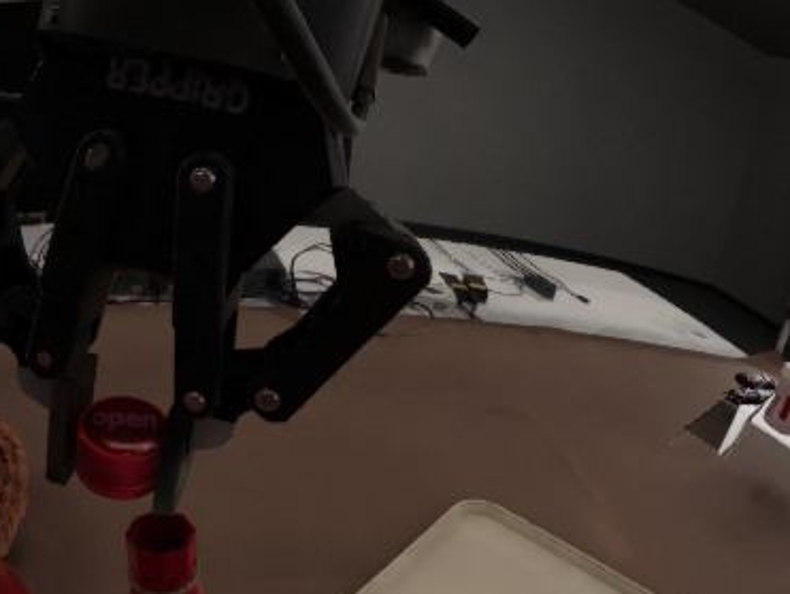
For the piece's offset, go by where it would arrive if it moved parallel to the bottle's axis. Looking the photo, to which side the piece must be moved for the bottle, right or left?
Right
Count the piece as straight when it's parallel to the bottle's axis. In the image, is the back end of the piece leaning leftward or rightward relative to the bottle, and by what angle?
Rightward, 7°
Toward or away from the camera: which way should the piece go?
Toward the camera
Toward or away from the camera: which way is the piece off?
Away from the camera
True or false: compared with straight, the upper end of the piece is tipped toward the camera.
True
